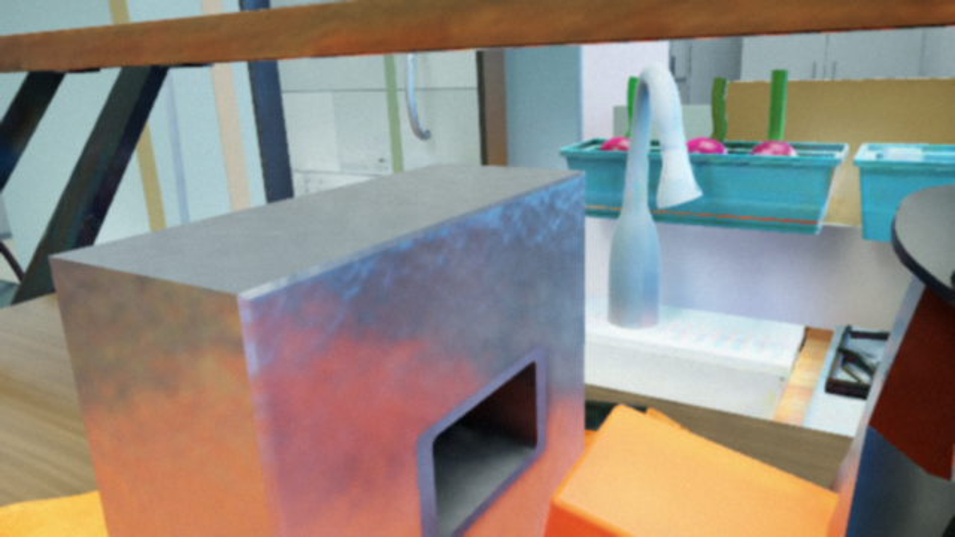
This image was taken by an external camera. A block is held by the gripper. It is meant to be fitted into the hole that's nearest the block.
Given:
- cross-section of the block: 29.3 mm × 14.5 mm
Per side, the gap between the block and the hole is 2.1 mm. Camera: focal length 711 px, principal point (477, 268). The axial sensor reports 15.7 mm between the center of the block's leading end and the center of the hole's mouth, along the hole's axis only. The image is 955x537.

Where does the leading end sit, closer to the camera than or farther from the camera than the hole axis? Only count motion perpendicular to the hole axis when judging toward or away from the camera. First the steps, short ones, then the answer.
Leading end at (577, 478), hole at (491, 444)
Gap along the axis ≈ 15.7 mm
Pushed straight in, it lands at (494, 453)
Its miss has a component of 5.7 px farther from the camera
Scale that way ≈ 2.64 px/mm
Offset = 5.7 / 2.64 = 2.2 mm
=> Farther
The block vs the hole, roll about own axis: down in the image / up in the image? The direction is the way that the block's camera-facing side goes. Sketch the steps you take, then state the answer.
Across its leading end, its midline runs from (569, 511) to (586, 443)
Matched to the hole, that would run from (568, 512) to (587, 441)
So it's rolled about 3° down in the image
=> Down
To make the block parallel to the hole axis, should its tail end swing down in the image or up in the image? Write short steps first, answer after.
Leading end at (577, 478)
10 mm back along its center line: (636, 505)
If it were straight, that would be at (637, 495)
The difference has a component of 10.3 px down in the image
At about 6.62 px/mm, that's 10.3 / 6.62 = 1.6 mm
Its tail end leans asin(1.6 / 10) = 9° that way, so its leading end points up in the image
=> Up
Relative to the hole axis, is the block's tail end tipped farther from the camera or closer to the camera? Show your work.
If it were straight, the block would be seen about 70° from end-on
It's seen about 80° from end-on
Its tail end leans 80 - 70 = 10° farther from the camera, so its leading end points closer to the camera
=> Farther
